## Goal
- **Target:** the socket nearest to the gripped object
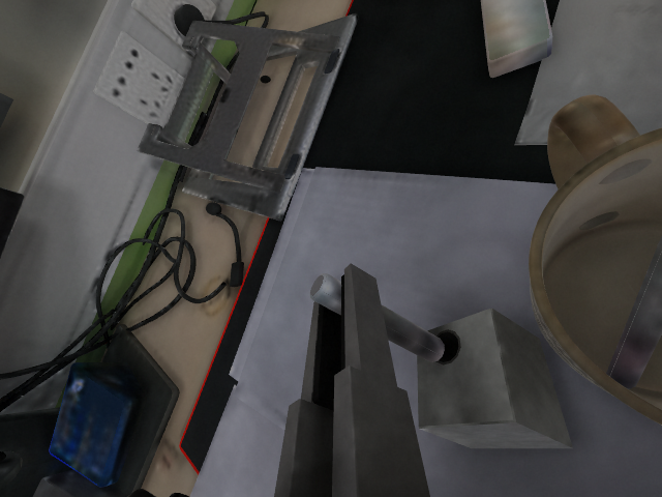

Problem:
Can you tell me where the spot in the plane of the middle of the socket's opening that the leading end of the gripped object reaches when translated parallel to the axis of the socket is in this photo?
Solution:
[443, 354]
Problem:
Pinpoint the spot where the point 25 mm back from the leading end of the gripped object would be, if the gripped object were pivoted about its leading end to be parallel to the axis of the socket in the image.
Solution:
[395, 330]
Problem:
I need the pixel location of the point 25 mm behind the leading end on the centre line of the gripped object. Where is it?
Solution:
[396, 329]
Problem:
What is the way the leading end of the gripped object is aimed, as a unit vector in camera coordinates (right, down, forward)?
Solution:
[0.80, 0.49, 0.34]
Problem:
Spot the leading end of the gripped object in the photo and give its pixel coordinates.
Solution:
[435, 350]
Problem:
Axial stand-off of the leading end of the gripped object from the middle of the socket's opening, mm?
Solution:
5 mm
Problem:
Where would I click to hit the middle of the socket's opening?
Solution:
[445, 346]
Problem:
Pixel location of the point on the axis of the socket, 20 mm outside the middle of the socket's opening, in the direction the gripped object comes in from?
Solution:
[415, 330]
